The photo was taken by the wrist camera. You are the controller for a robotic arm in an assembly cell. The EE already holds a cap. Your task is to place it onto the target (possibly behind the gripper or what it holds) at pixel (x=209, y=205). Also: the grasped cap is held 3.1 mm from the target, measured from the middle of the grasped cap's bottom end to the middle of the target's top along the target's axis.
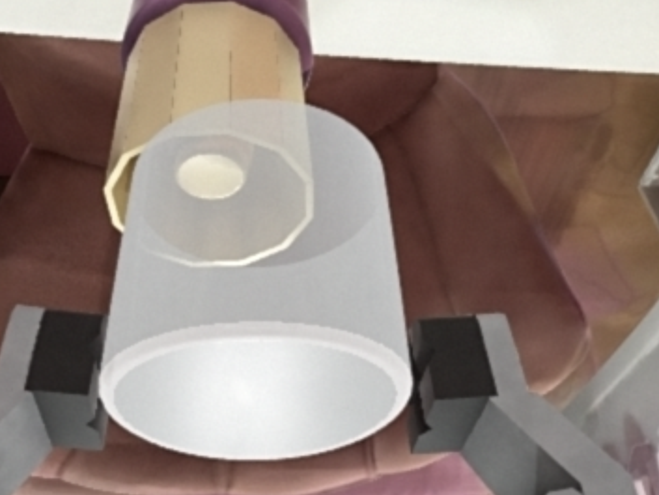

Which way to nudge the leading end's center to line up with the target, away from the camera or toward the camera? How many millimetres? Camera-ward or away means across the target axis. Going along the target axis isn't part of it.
7.3 mm away

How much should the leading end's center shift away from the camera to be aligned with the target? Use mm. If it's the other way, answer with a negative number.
+7.3

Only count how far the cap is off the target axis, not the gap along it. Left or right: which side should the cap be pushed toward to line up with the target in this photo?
left

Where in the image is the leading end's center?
(258, 192)

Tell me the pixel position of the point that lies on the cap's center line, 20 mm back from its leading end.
(258, 276)

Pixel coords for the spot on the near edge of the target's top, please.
(207, 127)

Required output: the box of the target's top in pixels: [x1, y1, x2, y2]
[105, 128, 313, 267]

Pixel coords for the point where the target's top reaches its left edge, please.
(104, 203)

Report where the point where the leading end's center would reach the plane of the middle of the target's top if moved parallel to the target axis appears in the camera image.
(258, 181)

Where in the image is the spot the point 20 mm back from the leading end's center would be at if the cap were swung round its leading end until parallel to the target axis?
(260, 276)
